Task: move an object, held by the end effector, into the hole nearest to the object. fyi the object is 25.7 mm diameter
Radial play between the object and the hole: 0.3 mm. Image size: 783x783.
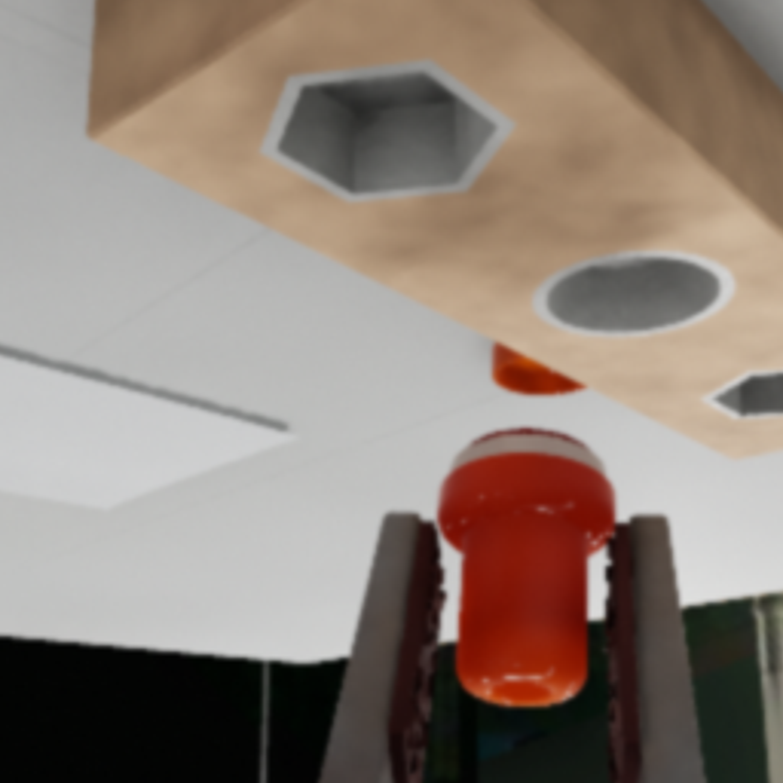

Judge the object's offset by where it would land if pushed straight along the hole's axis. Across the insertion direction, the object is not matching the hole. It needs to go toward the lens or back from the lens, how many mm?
Back from the lens, 2.8 mm.
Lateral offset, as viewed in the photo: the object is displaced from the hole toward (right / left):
Left
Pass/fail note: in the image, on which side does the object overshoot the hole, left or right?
Left
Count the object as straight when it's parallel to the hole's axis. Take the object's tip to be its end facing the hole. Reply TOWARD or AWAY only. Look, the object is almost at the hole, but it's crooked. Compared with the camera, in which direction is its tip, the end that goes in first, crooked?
AWAY
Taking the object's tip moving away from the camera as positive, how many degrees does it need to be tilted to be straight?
-12.9°
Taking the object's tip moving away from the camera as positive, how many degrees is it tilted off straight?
12.9°
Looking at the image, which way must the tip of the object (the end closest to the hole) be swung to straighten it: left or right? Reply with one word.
left
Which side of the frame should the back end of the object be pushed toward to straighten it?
Right
